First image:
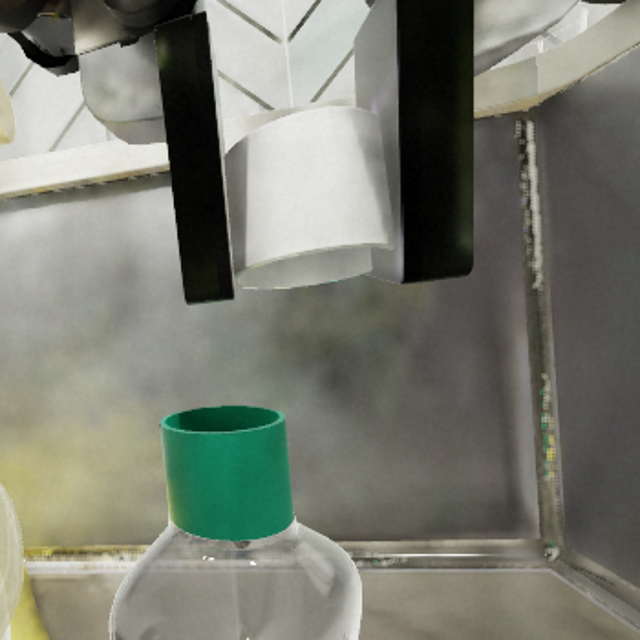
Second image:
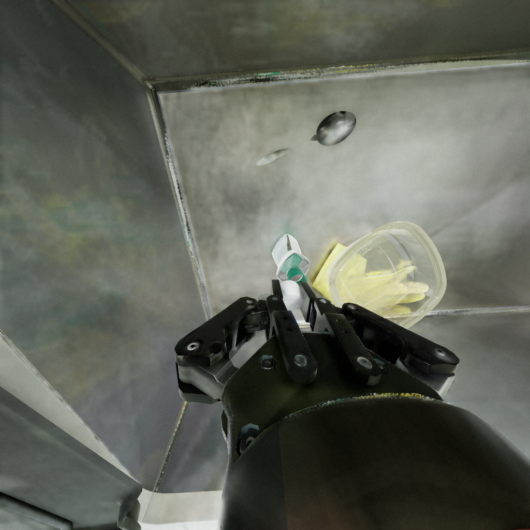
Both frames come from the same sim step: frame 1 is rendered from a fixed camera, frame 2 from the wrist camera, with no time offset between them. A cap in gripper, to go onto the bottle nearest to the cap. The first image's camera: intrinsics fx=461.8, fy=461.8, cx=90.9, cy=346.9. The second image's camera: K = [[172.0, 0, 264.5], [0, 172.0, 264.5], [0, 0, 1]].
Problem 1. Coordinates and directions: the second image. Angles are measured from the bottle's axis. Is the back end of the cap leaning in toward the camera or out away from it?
away

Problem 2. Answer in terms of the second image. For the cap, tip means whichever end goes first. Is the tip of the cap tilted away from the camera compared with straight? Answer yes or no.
no

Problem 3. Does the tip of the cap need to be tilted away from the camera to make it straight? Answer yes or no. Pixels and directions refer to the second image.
yes

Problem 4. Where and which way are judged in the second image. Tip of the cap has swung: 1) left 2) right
2

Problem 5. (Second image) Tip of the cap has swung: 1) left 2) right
2

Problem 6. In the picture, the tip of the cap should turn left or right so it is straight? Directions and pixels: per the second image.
left

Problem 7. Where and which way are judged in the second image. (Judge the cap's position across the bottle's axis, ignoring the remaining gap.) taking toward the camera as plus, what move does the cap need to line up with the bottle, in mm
-9.1 mm

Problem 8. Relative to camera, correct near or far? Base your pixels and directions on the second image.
Far

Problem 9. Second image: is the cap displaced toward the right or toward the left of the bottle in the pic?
toward the left

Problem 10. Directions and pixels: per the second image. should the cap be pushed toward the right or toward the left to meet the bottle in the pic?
toward the right

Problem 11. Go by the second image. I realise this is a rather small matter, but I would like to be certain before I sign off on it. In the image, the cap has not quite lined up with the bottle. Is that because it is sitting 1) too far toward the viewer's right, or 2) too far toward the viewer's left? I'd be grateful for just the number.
2
